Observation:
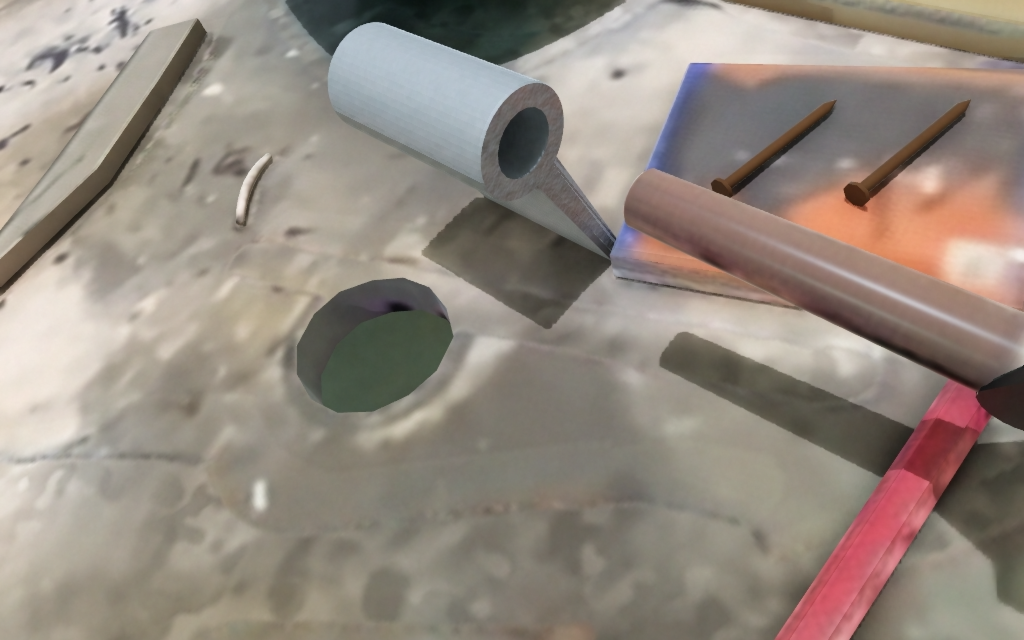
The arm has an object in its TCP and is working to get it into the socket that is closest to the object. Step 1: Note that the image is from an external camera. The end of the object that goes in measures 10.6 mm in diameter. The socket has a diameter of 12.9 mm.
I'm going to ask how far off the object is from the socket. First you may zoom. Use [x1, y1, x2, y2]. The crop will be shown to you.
[310, 0, 830, 520]
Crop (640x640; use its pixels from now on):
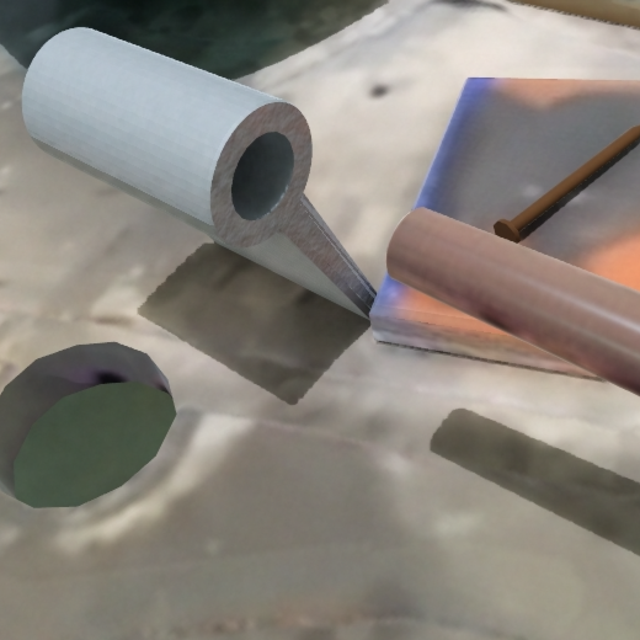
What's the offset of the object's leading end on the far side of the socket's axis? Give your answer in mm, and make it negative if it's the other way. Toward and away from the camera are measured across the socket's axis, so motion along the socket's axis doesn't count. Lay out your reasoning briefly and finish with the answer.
Leading end at (401, 240), socket at (263, 177)
Gap along the axis ≈ 24.6 mm
Pushed straight in, it lands at (262, 179)
Its miss has a component of 0.3 px nearer to the camera
Scale that way ≈ 4.3 px/mm
Offset = 0.3 / 4.3 = 0.1 mm
=> -0.1
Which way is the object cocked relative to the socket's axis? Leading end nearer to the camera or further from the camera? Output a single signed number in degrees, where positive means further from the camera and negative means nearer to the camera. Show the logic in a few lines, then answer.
Leading end at (401, 240)
20 mm back along its center line: (545, 302)
If it were straight, that would be at (540, 301)
The difference has a component of 6.2 px further from the camera
At about 2.92 px/mm, that's 6.2 / 2.92 = 2.1 mm
Its rear end leans asin(2.1 / 20) = 6° that way, so its leading end points nearer to the camera
=> -6
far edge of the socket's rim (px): (288, 187)
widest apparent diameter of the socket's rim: 93 px
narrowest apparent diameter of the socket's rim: 56 px
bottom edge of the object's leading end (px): (385, 276)
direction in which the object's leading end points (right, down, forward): [-0.78, -0.44, 0.45]
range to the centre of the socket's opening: 13.6 cm
